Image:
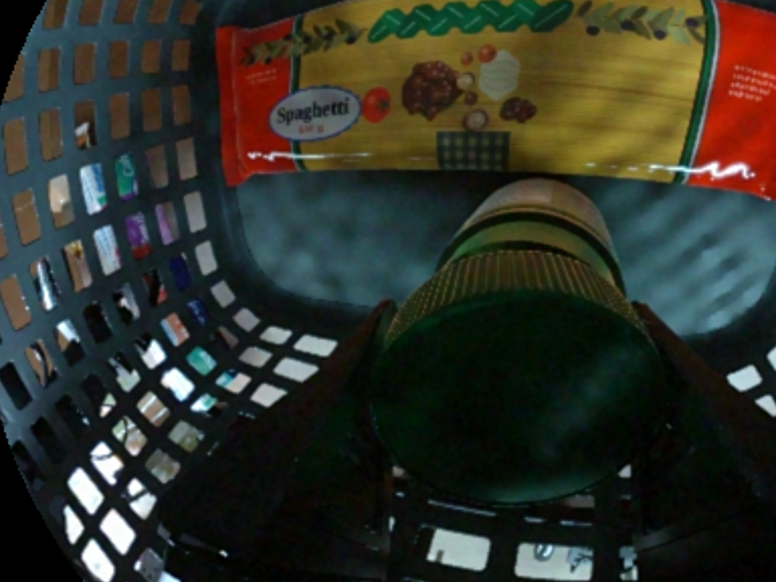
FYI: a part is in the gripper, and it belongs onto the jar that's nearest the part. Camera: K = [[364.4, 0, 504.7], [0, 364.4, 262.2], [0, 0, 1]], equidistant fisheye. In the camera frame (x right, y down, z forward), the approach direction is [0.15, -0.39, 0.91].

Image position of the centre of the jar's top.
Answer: [520, 338]
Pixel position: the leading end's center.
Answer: [515, 374]
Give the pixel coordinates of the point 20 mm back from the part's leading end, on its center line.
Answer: [519, 431]
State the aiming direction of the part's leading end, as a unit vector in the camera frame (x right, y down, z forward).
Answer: [-0.02, -0.36, 0.93]
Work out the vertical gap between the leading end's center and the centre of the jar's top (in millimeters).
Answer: 15.2 mm
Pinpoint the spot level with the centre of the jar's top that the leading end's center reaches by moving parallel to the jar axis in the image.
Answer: [522, 341]
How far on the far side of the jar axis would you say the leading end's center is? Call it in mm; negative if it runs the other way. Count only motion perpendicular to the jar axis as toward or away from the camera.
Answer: 0.7
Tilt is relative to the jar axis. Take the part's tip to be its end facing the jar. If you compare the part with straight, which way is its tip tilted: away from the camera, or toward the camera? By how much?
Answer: Away from the camera, 4 degrees
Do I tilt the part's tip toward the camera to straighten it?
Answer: Yes.
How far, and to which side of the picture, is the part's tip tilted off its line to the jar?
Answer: 10° to the left
